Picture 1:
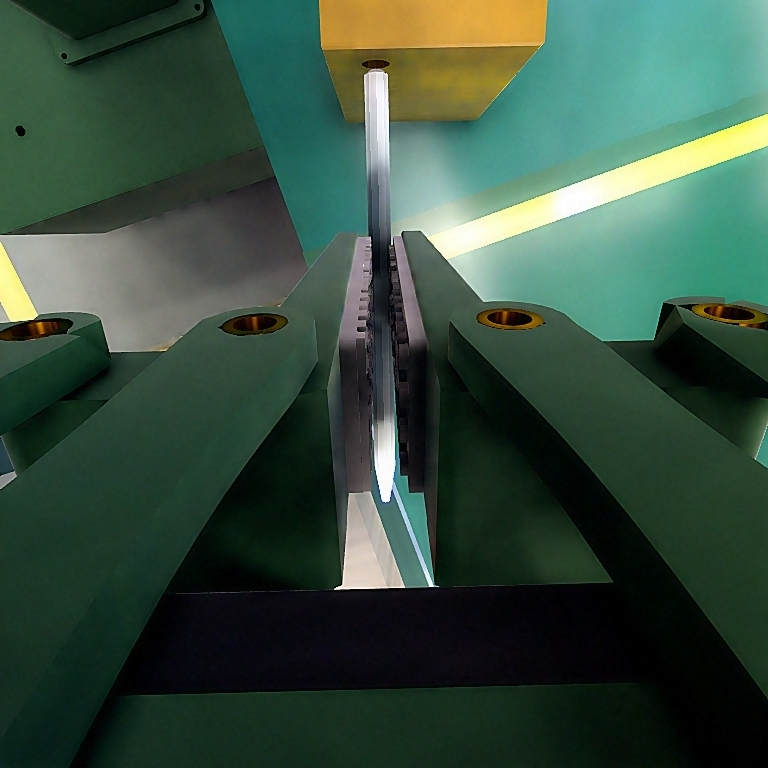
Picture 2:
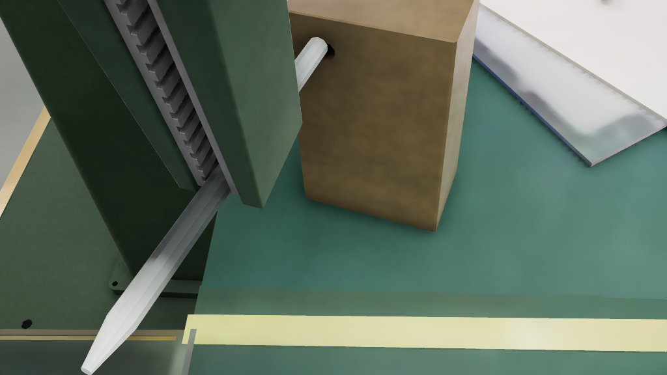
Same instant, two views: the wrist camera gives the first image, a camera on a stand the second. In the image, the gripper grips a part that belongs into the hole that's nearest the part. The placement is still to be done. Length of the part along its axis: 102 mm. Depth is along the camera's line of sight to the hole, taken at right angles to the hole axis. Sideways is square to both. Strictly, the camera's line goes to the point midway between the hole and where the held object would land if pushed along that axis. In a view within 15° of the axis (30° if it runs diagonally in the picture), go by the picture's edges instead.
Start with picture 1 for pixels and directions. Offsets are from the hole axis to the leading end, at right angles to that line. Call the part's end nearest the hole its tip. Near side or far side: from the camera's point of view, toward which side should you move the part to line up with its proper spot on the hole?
Far side
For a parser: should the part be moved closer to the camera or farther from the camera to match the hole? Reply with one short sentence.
It should be moved farther from the camera.
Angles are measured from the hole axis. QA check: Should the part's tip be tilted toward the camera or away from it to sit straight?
The tip should be tilted 5° toward the camera.
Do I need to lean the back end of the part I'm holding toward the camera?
No.
